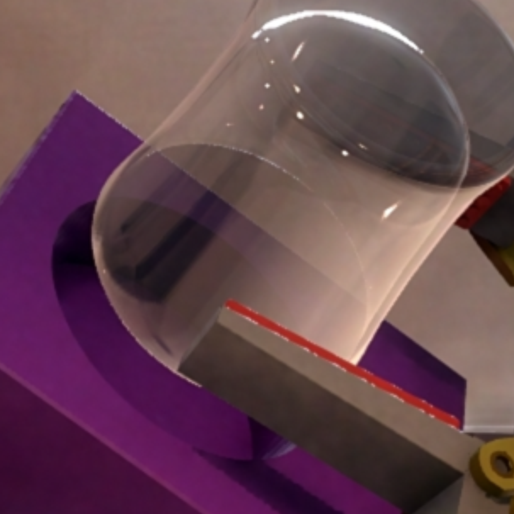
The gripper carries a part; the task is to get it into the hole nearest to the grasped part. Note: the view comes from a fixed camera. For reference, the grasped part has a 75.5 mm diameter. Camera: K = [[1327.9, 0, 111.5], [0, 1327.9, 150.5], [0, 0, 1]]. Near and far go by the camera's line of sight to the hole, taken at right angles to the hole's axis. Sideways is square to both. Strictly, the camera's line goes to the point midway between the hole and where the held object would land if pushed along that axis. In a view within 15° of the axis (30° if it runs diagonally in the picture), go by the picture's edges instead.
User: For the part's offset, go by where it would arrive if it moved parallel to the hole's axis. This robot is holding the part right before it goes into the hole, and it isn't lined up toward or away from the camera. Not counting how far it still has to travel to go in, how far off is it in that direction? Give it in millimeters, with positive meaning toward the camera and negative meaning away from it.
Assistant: -3.7 mm

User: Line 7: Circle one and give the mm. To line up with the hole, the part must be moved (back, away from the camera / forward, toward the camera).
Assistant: Forward, toward the camera, 3.7 mm

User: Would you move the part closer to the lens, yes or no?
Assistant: Yes

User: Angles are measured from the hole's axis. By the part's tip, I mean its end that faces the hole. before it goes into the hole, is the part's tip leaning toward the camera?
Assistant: no

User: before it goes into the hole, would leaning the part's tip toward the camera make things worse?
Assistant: no

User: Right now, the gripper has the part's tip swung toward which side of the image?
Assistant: Right
